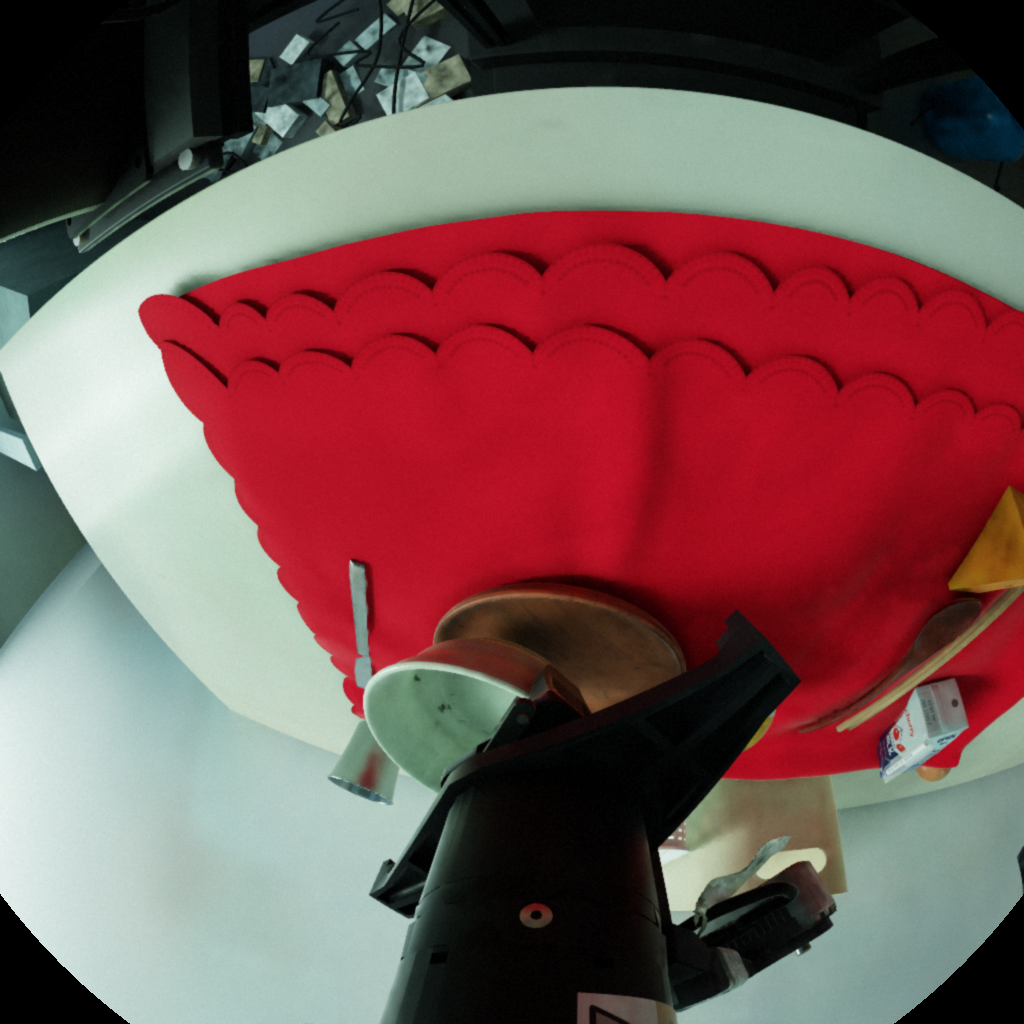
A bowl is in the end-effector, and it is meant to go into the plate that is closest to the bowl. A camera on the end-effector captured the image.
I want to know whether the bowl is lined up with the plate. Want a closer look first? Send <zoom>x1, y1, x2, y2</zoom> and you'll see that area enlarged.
<zoom>290, 380, 810, 900</zoom>
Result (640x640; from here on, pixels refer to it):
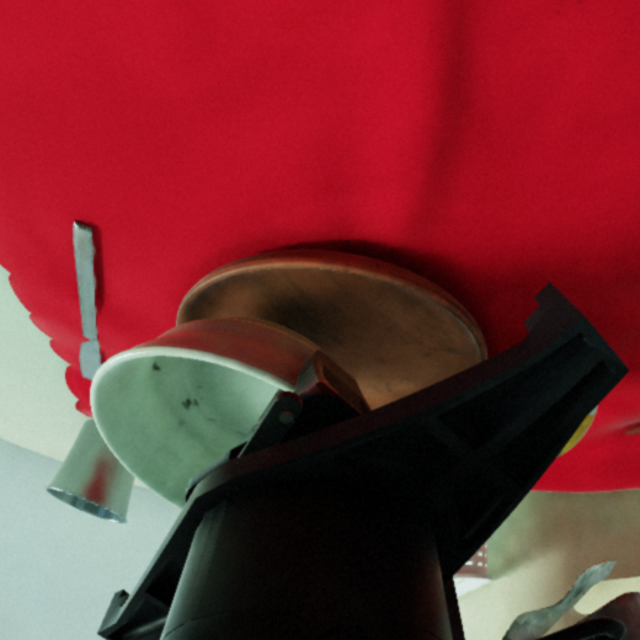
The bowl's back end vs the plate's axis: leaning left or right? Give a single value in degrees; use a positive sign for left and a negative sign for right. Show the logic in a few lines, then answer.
Leading end at [262, 384]
30 mm back along its center line: [239, 430]
If it were straight, that would be at [246, 440]
The difference has a component of 8.5 px left
At about 2.27 px/mm, that's 8.5 / 2.27 = 3.7 mm
Its back end leans asin(3.7 / 30) = 7° that way, so its leading end points right
So: 7
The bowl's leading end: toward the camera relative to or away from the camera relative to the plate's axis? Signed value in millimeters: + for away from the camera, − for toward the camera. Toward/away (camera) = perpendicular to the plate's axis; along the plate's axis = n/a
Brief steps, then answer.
Leading end at [262, 384], plate at [327, 366]
Gap along the axis ≈ 13.4 mm
Pushed straight in, it lands at [268, 360]
Its miss has a component of 7.1 px away from the camera
Scale that way ≈ 1.0 px/mm
Offset = 7.1 / 1.0 = 7.1 mm
So: 7.1
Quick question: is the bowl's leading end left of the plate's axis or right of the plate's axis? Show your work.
Leading end at [262, 384], plate at [327, 366]
Gap along the axis ≈ 13.4 mm
Pushed straight in, it lands at [268, 360]
Its miss has a component of 59.1 px left
Scale that way ≈ 2.08 px/mm
Offset = 59.1 / 2.08 = 28.4 mm
So: left
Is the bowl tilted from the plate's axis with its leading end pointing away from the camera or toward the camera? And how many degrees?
away, 15°
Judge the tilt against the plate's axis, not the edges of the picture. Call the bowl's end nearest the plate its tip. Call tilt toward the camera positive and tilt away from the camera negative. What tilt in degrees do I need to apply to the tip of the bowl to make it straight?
+15°
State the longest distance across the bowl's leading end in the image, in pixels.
175 px
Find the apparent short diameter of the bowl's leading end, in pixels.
111 px
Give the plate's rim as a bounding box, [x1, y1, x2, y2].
[182, 268, 480, 427]
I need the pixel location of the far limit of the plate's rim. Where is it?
[308, 422]
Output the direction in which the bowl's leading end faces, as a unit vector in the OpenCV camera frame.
[0.31, -0.38, 0.87]
